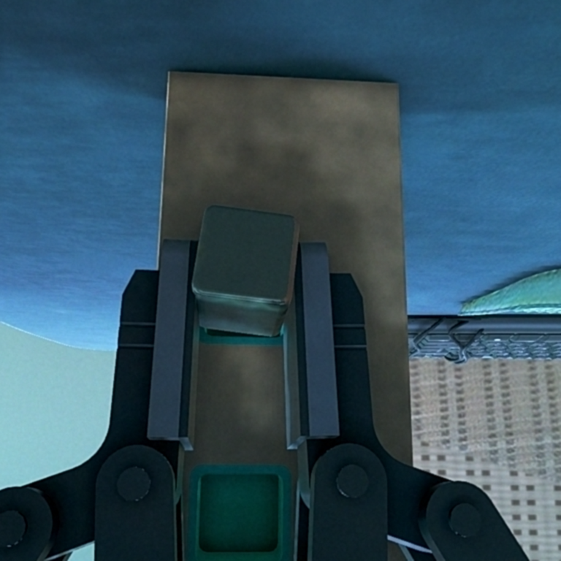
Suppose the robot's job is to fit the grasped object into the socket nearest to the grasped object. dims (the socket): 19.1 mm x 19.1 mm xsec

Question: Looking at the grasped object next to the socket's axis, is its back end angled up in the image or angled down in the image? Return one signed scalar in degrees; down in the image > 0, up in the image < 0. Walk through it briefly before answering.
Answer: Leading end at [243, 293]
20 mm back along its center line: [246, 258]
If it were straight, that would be at [245, 270]
The difference has a component of 12.9 px up in the image
At about 5.23 px/mm, that's 12.9 / 5.23 = 2.5 mm
Its back end leans asin(2.5 / 20) = 7° that way, so its leading end points down in the image
Final answer: -7
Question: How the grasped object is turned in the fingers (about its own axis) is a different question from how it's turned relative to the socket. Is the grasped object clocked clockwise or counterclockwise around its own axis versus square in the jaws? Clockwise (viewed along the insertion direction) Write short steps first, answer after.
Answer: Across its leading end, its midline runs from [201, 288] to [284, 299]
Square in the fingers, that would run from [201, 292] to [284, 294]
So it's rolled about 7° clockwise
Final answer: Clockwise
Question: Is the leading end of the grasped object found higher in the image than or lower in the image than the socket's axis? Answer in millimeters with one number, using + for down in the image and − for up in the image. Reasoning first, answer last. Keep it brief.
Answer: Leading end at [243, 293], socket at [245, 297]
Gap along the axis ≈ 14.7 mm
Pushed straight in, it lands at [242, 306]
Its miss has a component of 8.9 px down in the image
Scale that way ≈ 4.08 px/mm
Offset = 8.9 / 4.08 = 2.2 mm
Final answer: 2.2
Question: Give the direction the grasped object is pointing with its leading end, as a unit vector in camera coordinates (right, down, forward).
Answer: [-0.09, 0.35, 0.93]
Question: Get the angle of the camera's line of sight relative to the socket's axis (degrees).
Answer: 12
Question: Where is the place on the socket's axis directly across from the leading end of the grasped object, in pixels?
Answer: [246, 283]
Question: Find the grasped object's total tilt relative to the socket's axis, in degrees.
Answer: 7
